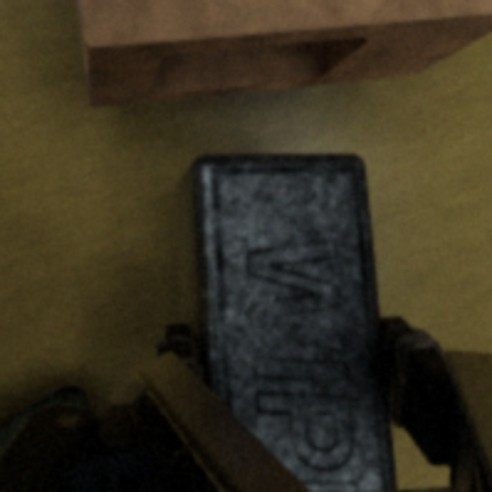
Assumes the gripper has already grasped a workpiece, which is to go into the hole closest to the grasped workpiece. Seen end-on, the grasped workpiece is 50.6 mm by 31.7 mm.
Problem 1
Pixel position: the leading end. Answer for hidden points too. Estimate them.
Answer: (265, 163)
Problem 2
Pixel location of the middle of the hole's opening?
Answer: (251, 68)
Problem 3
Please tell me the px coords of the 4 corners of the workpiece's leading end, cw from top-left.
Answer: (196, 151), (363, 150), (320, 172), (177, 174)
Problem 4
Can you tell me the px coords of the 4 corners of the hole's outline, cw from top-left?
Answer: (160, 55), (373, 36), (320, 78), (147, 96)
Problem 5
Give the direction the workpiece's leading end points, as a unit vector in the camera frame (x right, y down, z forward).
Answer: [-0.05, -0.99, 0.15]
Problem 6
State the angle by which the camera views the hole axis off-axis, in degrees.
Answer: 74.1
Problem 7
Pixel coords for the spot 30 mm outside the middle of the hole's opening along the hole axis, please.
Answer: (269, 180)
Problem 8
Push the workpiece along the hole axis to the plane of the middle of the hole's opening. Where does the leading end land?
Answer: (253, 88)
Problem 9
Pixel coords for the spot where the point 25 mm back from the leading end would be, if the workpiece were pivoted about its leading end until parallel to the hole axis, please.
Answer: (278, 246)
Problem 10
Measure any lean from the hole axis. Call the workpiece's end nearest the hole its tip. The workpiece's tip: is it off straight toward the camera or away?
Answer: Away, by 5.5°.
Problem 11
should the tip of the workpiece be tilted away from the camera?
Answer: no
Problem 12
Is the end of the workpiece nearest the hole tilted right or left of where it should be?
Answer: right
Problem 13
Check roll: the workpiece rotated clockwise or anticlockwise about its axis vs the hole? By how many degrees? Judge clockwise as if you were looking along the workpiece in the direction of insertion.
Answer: 2.2 deg clockwise
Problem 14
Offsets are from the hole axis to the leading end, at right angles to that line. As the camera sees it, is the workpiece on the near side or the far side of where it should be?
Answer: the far side
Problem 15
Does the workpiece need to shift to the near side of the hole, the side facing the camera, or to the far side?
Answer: near
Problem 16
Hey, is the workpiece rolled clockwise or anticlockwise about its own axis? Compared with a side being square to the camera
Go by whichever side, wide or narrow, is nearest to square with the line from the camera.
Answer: Clockwise
